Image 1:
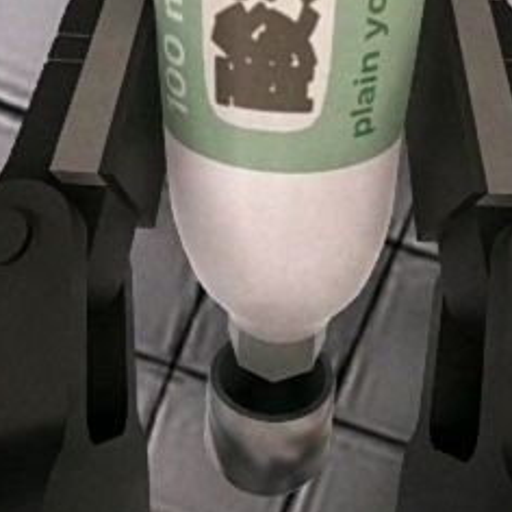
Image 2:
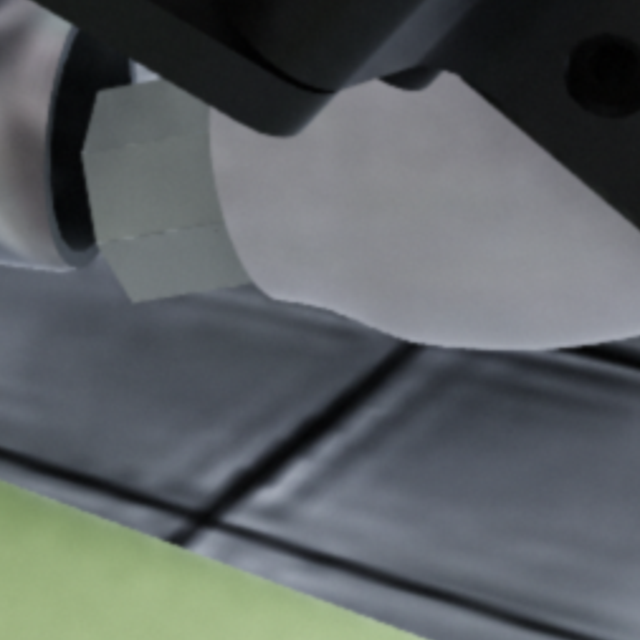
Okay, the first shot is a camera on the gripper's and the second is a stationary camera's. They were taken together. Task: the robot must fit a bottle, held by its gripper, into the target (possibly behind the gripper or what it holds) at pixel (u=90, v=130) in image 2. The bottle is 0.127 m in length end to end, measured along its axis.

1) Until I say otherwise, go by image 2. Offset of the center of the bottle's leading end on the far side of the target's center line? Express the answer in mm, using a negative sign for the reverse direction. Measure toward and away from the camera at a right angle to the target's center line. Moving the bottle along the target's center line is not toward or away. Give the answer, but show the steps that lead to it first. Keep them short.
Image 2: leading end at (131, 195), target at (90, 130)
Image 1: leading end at (276, 335), target at (272, 371)
Let g be the gap along the axis, d the offset away from image 2's camera, and s the offset downward in image 2
s ≈ 5.3 mm
In image 2 it looks 4.2 mm out along the axis: 0.95 g + 0.3 d = 4.2
In image 1 it looks 0.5 mm across the axis (right is positive): -0.9 d + 0.44 s = 0.5
Solving: g = 3.8 mm, d = 2.0 mm
Final answer: 2.0
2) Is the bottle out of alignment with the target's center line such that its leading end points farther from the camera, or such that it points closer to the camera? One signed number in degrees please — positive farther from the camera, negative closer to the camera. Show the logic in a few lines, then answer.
If it were straight, the bottle would be seen about 73° from end-on
It's seen about 67° from end-on
Its rear end leans 73 - 67 = 6° closer to the camera, so its leading end points farther from the camera
Final answer: 6
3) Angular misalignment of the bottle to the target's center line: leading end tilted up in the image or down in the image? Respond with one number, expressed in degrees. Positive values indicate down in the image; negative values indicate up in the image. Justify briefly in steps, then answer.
Leading end at (131, 195)
30 mm back along its center line: (454, 136)
If it were straight, that would be at (467, 231)
The difference has a component of 93.0 px up in the image
At about 11.8 px/mm, that's 93.0 / 11.8 = 7.9 mm
Its rear end leans asin(7.9 / 30) = 15° that way, so its leading end points down in the image
Final answer: 15
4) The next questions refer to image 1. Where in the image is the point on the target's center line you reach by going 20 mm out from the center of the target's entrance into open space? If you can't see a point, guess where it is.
(277, 276)
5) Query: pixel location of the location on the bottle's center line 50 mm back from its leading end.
(286, 125)
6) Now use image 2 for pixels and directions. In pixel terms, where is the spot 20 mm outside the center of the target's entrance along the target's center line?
(311, 152)
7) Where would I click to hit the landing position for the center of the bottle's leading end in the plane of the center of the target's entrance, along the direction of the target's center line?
(91, 190)
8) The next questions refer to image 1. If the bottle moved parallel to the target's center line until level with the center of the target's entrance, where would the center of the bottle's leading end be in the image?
(275, 351)
